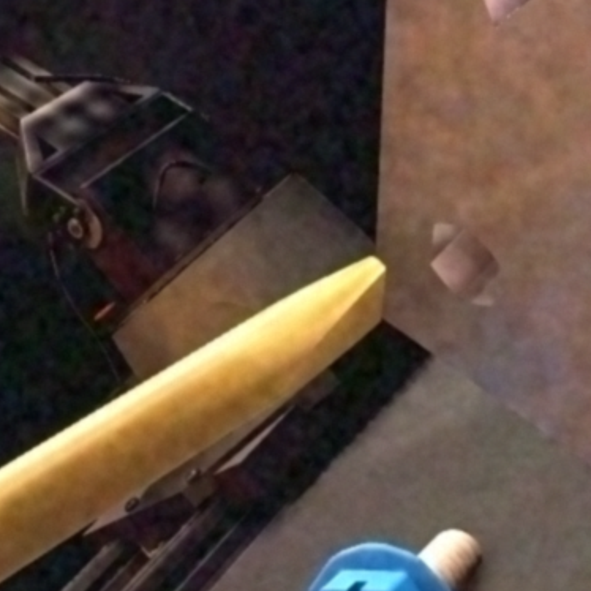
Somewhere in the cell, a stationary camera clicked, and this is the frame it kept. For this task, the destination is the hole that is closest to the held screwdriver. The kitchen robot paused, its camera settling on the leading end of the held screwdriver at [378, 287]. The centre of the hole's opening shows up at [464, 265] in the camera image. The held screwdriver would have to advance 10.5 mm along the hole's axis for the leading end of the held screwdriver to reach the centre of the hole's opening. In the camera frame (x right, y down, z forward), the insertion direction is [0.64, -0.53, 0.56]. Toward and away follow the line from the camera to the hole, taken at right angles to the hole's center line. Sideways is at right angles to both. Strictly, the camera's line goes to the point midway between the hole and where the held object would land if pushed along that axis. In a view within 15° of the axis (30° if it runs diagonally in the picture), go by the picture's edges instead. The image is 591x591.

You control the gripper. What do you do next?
Tilt the held screwdriver's rear end 12° right, pivoting on its leading end. Shift the held screwdriver 6.5 mm right and 3.8 mm towards the camera. Then guide it straight in.
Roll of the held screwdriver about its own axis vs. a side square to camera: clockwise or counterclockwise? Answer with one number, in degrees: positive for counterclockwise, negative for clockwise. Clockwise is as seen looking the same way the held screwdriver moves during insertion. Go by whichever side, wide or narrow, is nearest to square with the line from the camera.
+29
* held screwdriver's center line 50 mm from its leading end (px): [66, 482]
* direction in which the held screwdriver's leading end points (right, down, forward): [0.78, -0.39, 0.49]
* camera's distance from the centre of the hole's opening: 17.3 cm
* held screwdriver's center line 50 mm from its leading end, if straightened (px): [117, 552]
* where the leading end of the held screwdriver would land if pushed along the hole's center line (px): [422, 243]
